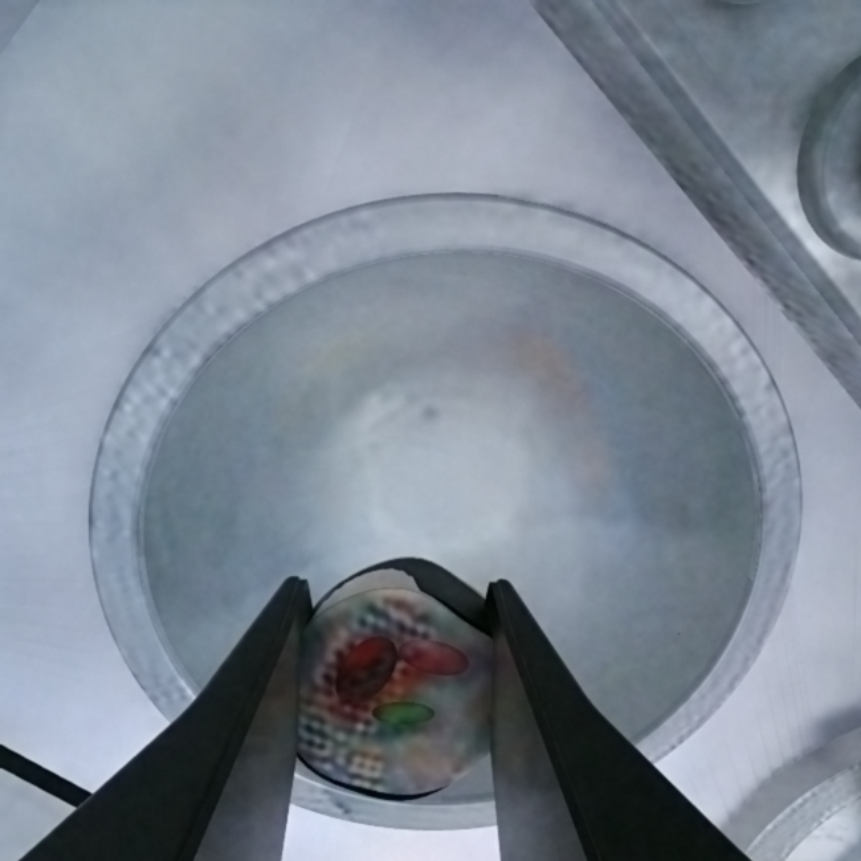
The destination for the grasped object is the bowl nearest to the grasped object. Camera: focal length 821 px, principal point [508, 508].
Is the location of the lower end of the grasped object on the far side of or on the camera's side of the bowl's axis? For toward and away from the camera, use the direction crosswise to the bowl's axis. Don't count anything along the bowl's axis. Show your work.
Leading end at [406, 644], bowl at [463, 571]
Gap along the axis ≈ 47.0 mm
Pushed straight in, it lands at [405, 522]
Its miss has a component of 53.4 px towards the camera
Scale that way ≈ 3.95 px/mm
Offset = 53.4 / 3.95 = 13.5 mm
Answer: Camera's side
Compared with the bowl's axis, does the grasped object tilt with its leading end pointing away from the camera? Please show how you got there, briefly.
Leading end at [406, 644]
20 mm back along its center line: [408, 709]
If it were straight, that would be at [407, 722]
The difference has a component of 12.8 px towards the camera
At about 5.49 px/mm, that's 12.8 / 5.49 = 2.3 mm
Its rear end leans asin(2.3 / 20) = 7° that way, so its leading end points away from the camera
Answer: Yes
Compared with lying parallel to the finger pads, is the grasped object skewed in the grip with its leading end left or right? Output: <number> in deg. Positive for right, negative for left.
0
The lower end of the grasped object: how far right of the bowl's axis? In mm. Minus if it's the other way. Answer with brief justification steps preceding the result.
Leading end at [406, 644], bowl at [463, 571]
Gap along the axis ≈ 47.0 mm
Pushed straight in, it lands at [405, 522]
Its miss has a component of 54.1 px left
Scale that way ≈ 4.48 px/mm
Offset = 54.1 / 4.48 = 12.1 mm
Answer: -12.1
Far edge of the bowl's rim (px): [478, 803]
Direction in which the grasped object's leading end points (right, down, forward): [-0.13, -0.31, 0.94]
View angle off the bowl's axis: 30 degrees
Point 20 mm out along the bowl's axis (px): [470, 619]
